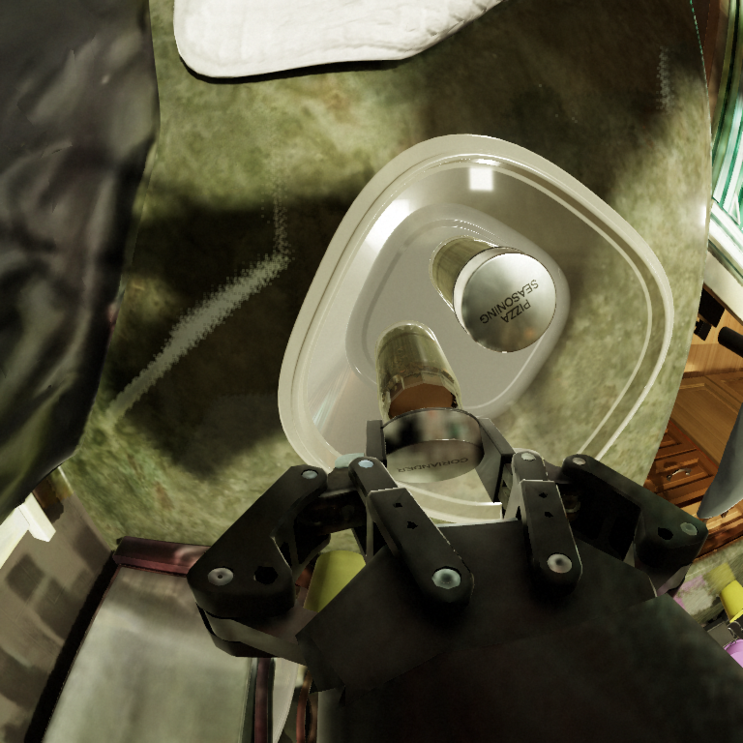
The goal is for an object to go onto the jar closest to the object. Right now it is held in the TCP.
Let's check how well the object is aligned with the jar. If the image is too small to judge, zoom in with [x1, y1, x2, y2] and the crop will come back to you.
[350, 320, 540, 510]
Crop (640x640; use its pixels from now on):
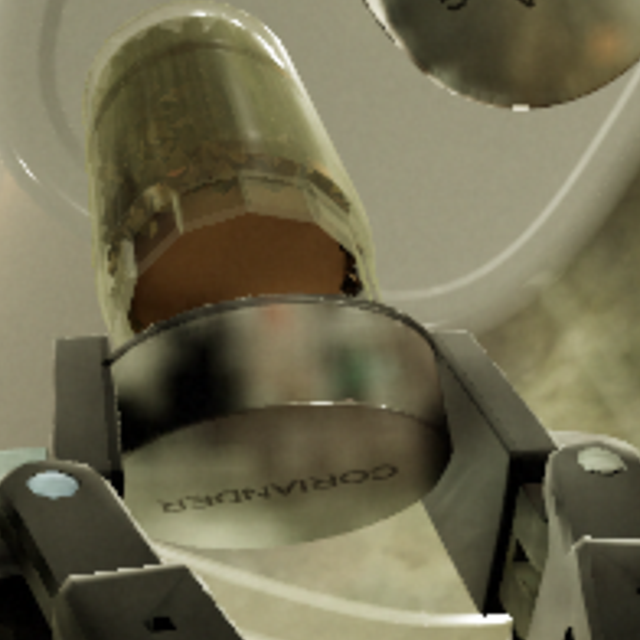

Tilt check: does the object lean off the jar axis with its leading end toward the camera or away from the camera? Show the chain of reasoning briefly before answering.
Leading end at (265, 384)
10 mm back along its center line: (273, 454)
If it were straight, that would be at (277, 430)
The difference has a component of 27.2 px away from the camera
At about 6.35 px/mm, that's 27.2 / 6.35 = 4.3 mm
Its tail end leans asin(4.3 / 10) = 25° that way, so its leading end points toward the camera
Answer: toward

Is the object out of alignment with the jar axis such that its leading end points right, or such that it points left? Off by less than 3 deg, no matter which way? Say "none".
right

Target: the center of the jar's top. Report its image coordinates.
(251, 327)

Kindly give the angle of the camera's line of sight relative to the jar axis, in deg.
33

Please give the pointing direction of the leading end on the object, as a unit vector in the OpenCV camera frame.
[-0.01, -0.79, 0.62]

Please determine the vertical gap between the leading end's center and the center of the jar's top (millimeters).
13.4

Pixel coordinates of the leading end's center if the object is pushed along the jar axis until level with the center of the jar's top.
(251, 328)

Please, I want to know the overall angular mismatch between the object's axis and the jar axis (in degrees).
27
